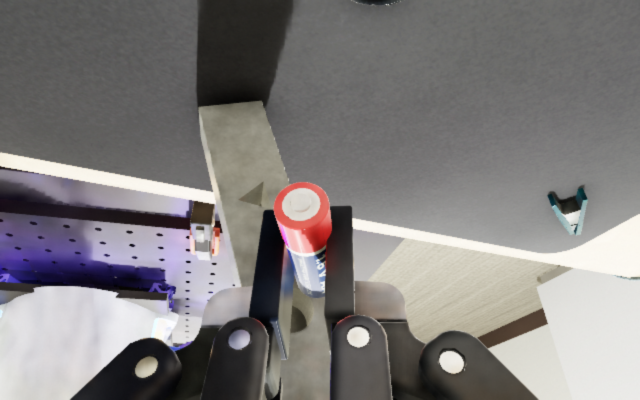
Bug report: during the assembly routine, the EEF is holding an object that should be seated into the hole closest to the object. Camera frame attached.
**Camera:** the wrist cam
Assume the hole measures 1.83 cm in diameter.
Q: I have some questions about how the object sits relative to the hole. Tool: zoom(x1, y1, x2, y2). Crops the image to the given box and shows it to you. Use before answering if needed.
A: zoom(240, 200, 410, 370)
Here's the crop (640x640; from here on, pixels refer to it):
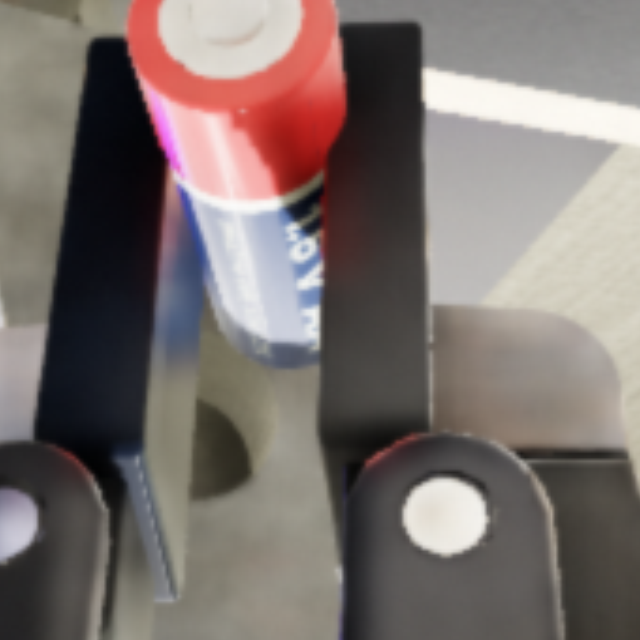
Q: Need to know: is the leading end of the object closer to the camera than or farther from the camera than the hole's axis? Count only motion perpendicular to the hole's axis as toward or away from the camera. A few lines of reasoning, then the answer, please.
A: Leading end at [291, 298], hole at [191, 412]
Gap along the axis ≈ 26.5 mm
Pushed straight in, it lands at [250, 400]
Its miss has a component of 31.7 px farther from the camera
Scale that way ≈ 9.19 px/mm
Offset = 31.7 / 9.19 = 3.4 mm
Answer: Farther
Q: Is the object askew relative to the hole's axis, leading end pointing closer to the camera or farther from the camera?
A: Farther
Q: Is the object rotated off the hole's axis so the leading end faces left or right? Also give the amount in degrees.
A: Right, 13°
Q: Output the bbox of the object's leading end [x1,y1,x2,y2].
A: [214, 228, 367, 372]
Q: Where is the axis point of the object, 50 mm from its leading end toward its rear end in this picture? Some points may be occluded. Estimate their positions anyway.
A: [229, 11]
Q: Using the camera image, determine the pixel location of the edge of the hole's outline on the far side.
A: [220, 334]
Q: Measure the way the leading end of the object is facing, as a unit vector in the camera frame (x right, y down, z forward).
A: [0.08, 0.53, 0.84]
